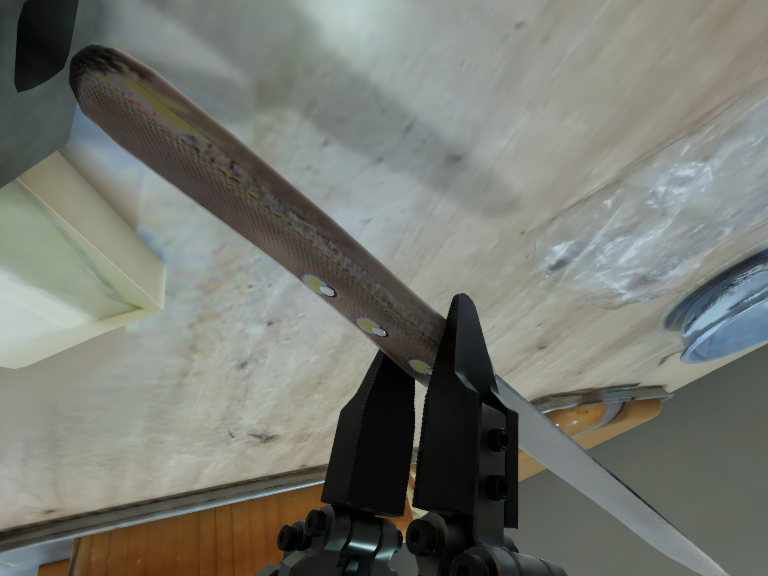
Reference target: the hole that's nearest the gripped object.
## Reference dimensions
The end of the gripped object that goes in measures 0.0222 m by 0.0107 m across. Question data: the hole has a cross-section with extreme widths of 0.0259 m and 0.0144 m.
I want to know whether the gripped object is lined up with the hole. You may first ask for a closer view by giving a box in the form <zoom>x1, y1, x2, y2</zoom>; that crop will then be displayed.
<zoom>0, 0, 390, 390</zoom>
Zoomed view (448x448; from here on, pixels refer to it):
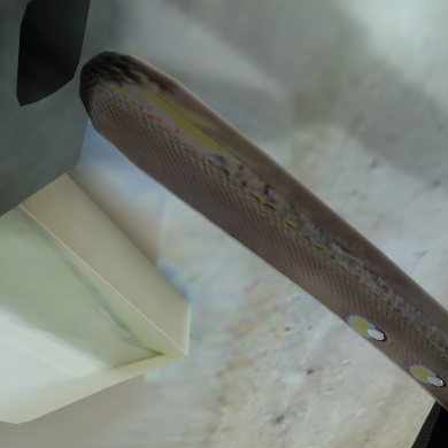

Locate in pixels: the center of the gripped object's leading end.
(92, 76)

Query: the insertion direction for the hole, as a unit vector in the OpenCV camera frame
[-0.71, -0.61, -0.36]

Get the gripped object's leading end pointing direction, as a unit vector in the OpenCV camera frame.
[-0.71, -0.59, -0.37]

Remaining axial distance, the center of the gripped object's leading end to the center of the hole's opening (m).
0.005 m

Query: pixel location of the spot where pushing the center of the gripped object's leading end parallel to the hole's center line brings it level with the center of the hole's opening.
(63, 52)

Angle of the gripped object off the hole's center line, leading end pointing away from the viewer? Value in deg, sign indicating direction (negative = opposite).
0

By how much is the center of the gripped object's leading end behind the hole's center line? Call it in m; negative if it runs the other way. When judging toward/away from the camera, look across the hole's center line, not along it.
0.004

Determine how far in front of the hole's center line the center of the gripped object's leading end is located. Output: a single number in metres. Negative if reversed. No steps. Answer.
-0.004

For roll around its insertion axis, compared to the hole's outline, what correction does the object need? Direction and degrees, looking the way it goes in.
Clockwise 8°

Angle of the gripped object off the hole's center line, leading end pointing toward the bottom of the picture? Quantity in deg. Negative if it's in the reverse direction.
1

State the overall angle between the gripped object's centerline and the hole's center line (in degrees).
1
